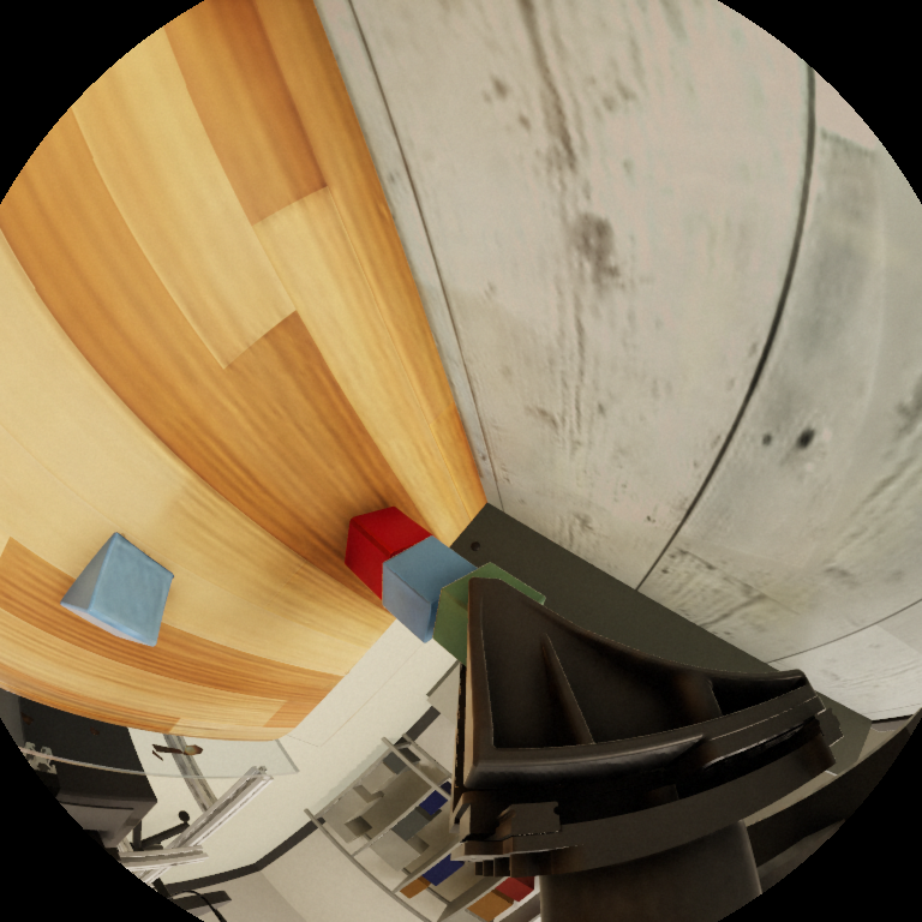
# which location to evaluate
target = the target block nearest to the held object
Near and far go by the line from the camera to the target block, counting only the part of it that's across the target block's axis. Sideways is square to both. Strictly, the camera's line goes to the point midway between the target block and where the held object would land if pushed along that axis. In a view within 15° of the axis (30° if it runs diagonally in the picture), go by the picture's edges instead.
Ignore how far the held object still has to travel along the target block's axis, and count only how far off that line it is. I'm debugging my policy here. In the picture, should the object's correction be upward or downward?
Downward
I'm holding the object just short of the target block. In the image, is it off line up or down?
up
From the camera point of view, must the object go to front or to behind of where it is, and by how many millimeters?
To behind, 4 mm
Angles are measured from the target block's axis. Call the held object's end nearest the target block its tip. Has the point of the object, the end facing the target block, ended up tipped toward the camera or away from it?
Away from it
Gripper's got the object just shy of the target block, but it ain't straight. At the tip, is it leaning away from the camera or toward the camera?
Away
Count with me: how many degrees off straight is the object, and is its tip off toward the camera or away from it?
6 degrees, away from the camera.
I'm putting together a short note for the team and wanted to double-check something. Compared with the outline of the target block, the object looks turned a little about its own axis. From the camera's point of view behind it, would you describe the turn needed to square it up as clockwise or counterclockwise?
Counterclockwise
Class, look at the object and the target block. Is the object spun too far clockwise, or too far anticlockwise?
clockwise
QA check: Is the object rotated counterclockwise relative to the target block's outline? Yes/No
No
